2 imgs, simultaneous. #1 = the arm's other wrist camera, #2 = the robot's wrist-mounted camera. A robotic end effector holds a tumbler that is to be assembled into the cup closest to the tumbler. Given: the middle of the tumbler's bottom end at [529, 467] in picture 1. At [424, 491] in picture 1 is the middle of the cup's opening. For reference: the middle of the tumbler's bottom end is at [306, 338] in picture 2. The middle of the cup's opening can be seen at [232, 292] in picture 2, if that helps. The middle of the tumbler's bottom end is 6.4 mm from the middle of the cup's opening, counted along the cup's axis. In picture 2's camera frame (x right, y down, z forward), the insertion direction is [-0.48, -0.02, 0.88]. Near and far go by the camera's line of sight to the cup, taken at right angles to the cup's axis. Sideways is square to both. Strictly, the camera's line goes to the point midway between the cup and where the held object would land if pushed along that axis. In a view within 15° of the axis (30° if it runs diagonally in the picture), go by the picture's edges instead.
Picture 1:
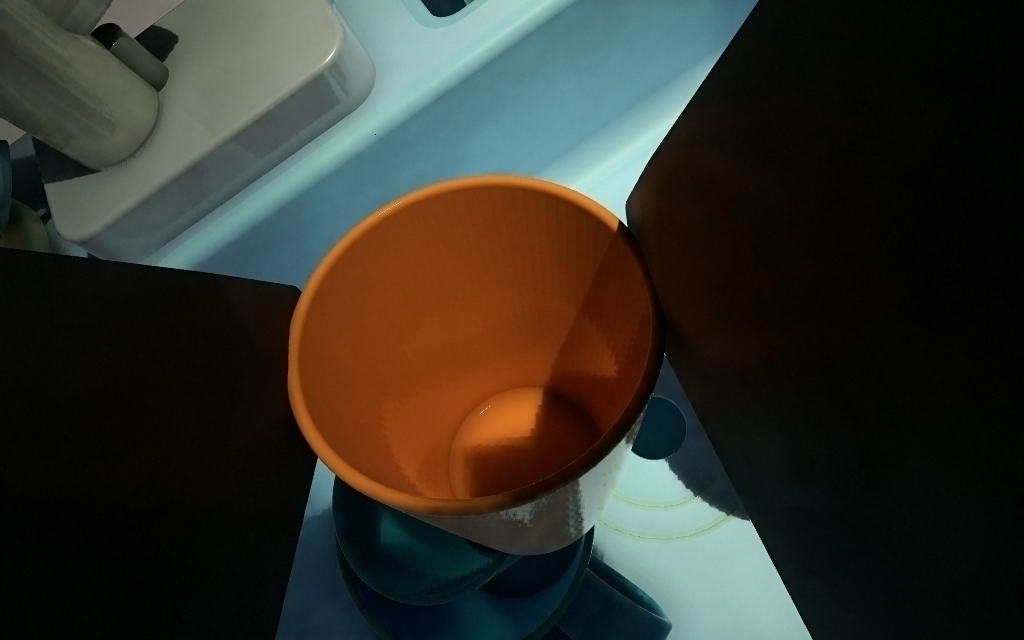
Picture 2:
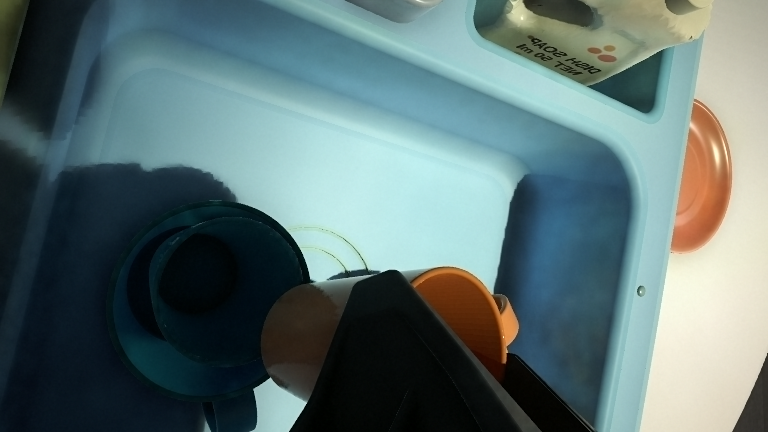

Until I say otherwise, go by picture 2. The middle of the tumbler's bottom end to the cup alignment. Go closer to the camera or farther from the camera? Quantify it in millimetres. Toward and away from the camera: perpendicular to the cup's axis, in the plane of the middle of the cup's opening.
Closer, 23.1 mm

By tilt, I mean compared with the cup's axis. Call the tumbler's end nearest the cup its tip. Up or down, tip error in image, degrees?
Down 11°

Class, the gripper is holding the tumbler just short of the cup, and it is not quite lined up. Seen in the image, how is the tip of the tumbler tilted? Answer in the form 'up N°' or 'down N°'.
down 11°

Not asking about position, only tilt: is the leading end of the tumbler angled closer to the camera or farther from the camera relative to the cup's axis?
Closer

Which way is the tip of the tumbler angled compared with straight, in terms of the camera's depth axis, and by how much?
Toward the camera, 10°
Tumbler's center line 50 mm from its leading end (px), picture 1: [473, 329]
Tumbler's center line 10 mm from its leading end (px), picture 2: [328, 341]
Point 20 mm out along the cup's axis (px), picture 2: [253, 303]
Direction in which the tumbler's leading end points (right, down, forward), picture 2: [-0.67, 0.05, 0.74]
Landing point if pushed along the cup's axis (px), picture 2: [298, 333]
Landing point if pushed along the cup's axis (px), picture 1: [537, 469]

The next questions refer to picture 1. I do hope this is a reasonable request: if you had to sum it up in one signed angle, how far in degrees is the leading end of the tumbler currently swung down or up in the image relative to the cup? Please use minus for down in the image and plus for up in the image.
-14°

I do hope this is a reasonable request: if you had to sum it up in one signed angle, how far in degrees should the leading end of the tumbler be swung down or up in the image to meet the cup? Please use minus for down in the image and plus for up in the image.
+14°
